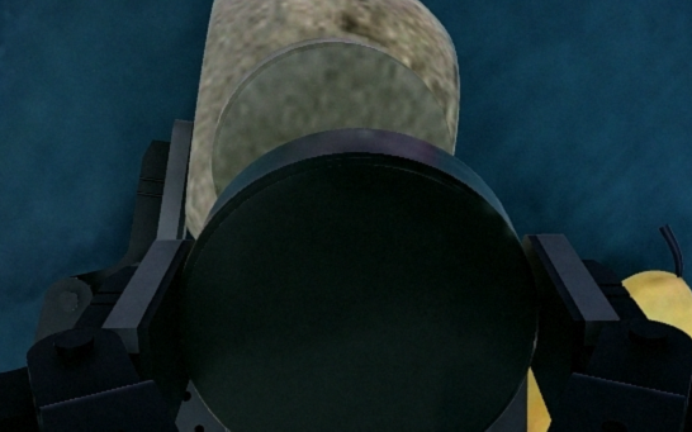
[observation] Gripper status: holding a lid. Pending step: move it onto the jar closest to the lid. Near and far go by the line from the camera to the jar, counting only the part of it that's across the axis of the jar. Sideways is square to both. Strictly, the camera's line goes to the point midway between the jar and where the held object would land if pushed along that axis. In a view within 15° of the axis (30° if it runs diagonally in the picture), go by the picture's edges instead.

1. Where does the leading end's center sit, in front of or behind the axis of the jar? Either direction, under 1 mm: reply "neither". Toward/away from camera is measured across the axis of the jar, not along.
behind
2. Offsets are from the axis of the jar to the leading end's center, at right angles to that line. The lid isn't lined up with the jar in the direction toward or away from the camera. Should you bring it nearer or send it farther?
Nearer
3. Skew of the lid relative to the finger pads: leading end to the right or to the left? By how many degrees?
0 deg
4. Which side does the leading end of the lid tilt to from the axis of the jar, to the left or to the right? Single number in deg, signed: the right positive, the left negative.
8
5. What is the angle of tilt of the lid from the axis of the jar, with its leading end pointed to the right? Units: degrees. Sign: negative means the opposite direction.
8
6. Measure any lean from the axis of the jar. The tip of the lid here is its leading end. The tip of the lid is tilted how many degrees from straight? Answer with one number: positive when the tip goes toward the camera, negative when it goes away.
+2°
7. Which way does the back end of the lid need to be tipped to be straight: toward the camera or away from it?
The back end needs to be tipped toward the camera.
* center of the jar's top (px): [334, 165]
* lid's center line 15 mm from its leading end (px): [357, 322]
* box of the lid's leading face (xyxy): [194, 126, 520, 422]
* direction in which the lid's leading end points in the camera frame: [-0.01, -0.31, 0.95]
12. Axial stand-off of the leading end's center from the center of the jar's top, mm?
Unclear from nearly end-on: probably 34 to 54 mm. A side view would help.
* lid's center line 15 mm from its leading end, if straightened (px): [368, 314]
